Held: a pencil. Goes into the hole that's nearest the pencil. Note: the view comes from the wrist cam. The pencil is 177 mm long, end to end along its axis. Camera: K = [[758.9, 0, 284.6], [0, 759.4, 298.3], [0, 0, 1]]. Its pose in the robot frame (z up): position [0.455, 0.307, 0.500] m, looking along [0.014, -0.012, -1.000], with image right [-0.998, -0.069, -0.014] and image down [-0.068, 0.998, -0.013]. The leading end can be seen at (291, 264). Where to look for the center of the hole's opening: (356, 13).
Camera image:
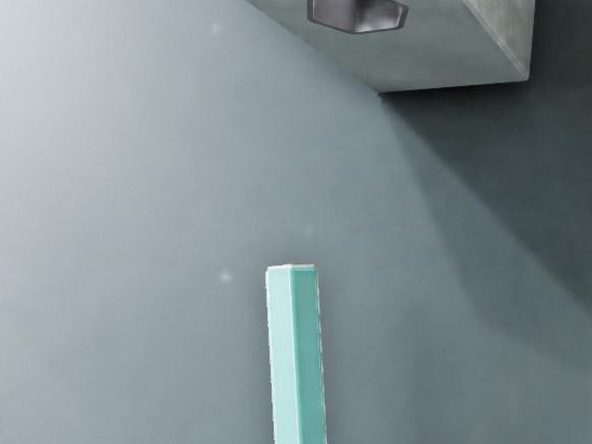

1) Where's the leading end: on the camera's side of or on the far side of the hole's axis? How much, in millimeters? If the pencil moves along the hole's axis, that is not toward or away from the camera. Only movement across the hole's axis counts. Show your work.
Leading end at (291, 264), hole at (356, 13)
Gap along the axis ≈ 32.9 mm
Pushed straight in, it lands at (312, 16)
Its miss has a component of 6.3 px away from the camera
Scale that way ≈ 2.97 px/mm
Offset = 6.3 / 2.97 = 2.1 mm
So: far side, 2.1 mm

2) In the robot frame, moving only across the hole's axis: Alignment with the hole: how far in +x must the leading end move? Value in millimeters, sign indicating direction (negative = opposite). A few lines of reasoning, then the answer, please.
Move right ≈ 5.8 mm, along [-1.00, 0.02, 0.02]
Move away from the camera ≈ -2.1 mm, along [-0.02, 0.00, -1.00]
x: 5.8 × -1.0 + -2.1 × -0.02 = -5.8 mm
So: -5.8

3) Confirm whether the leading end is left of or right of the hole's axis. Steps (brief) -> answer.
Leading end at (291, 264), hole at (356, 13)
Gap along the axis ≈ 32.9 mm
Pushed straight in, it lands at (312, 16)
Its miss has a component of 44.0 px left
Scale that way ≈ 7.65 px/mm
Offset = 44.0 / 7.65 = 5.8 mm
So: left

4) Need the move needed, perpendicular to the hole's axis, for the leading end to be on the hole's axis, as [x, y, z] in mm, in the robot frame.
[-5.7, 0.1, 2.2]

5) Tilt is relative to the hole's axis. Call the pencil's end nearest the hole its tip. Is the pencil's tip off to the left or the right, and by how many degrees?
The left, 8°

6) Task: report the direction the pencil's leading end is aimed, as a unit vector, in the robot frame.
[0.12, -0.99, 0.02]

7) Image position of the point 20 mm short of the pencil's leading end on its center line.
(299, 415)

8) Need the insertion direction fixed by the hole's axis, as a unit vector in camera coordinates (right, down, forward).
[0.09, -1.00, 0.01]
